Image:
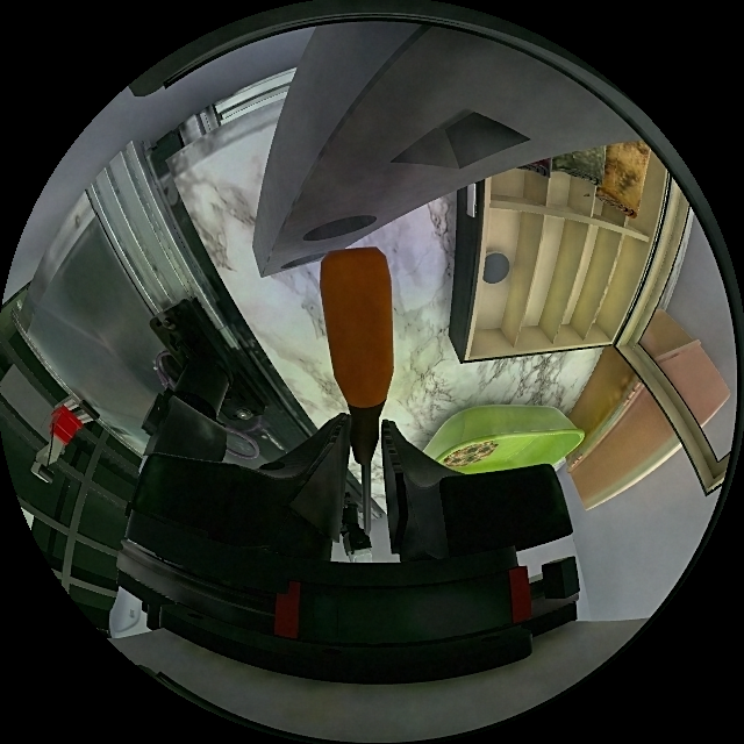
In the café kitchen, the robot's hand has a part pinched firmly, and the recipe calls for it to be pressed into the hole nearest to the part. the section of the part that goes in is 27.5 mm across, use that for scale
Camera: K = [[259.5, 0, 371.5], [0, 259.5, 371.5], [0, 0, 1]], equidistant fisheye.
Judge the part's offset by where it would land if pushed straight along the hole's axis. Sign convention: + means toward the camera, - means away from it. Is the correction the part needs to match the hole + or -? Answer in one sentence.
The correction is -.

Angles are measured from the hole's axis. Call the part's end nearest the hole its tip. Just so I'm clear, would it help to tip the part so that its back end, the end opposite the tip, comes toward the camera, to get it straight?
Yes

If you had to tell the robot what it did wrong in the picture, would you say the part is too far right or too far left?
I'd say it's too far right.

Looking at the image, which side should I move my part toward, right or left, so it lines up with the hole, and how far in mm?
Left, 3.0 mm

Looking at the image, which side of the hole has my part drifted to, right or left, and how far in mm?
Right, 3.0 mm

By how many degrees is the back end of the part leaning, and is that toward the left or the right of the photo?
12°, toward the left.

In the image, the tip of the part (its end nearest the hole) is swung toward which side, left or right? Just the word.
right
